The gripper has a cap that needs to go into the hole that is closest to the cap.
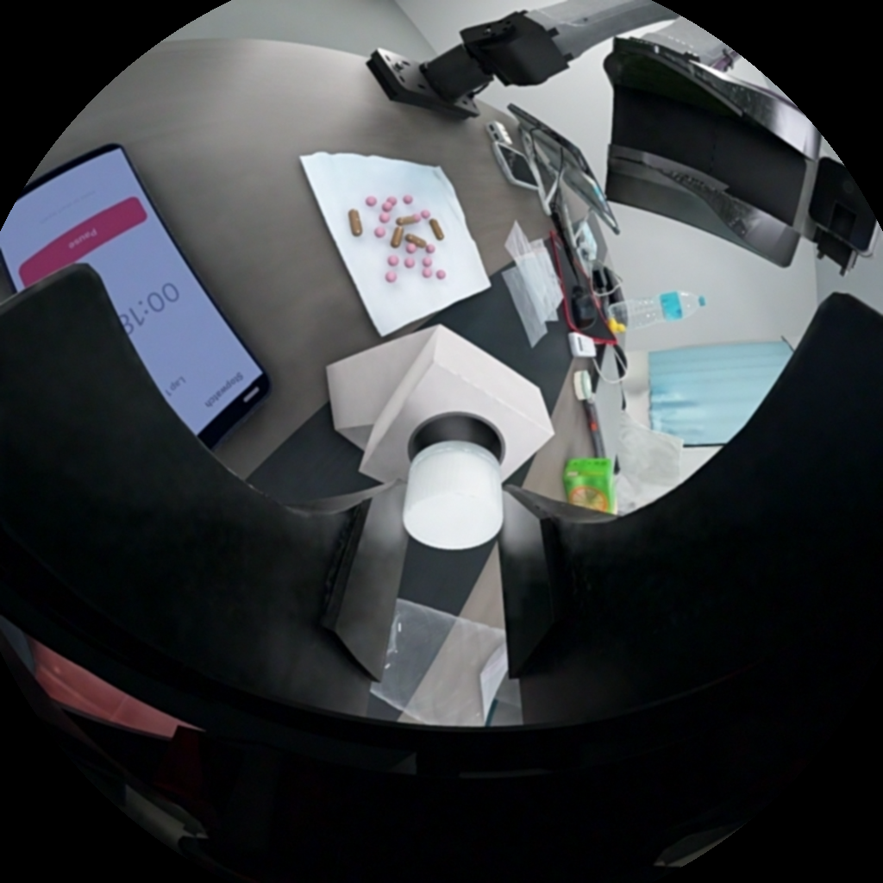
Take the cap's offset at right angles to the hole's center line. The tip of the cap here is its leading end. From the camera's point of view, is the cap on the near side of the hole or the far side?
The far side.
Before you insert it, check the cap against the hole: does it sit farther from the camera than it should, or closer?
Farther
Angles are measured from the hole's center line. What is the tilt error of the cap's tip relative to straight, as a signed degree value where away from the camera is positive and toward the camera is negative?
-2°
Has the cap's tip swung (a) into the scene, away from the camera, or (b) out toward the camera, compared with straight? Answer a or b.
b
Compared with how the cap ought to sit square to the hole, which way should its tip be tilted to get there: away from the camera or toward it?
Away from the camera
